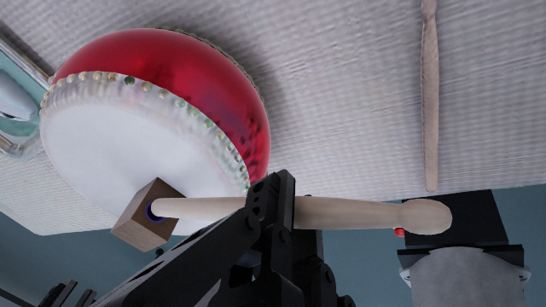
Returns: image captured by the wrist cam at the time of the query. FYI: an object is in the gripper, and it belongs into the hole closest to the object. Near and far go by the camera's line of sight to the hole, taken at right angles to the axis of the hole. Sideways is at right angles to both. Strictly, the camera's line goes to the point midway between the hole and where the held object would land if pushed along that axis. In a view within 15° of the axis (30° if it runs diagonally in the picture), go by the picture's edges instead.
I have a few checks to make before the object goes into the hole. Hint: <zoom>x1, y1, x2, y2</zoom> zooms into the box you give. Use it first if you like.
<zoom>90, 160, 190, 260</zoom>
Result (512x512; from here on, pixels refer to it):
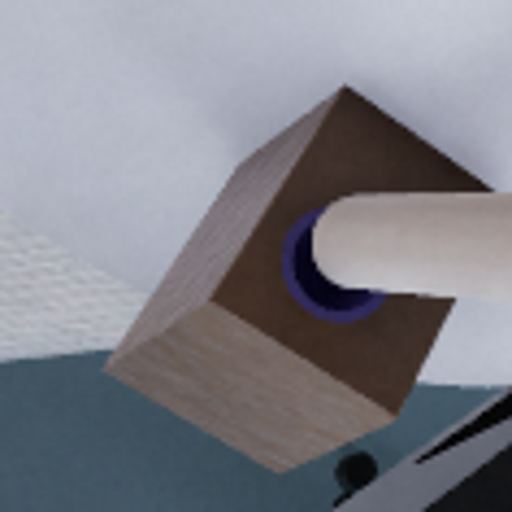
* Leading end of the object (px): [353, 241]
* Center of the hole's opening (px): [339, 263]
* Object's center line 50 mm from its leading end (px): [477, 245]
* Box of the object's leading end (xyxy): [309, 196, 395, 285]
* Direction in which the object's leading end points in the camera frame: [-0.65, 0.11, 0.75]
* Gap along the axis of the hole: 7.1 mm
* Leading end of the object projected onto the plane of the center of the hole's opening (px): [334, 252]
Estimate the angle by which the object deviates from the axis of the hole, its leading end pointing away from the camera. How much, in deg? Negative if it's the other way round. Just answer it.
14.2
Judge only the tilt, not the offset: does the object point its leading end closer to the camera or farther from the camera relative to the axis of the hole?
Farther
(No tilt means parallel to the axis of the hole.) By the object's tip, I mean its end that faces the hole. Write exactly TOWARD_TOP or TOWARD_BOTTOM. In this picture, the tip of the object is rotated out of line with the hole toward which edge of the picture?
TOWARD_TOP
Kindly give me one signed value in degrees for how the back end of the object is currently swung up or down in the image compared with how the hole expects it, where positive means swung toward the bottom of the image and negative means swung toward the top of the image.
+12.2°
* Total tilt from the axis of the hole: 18.6°
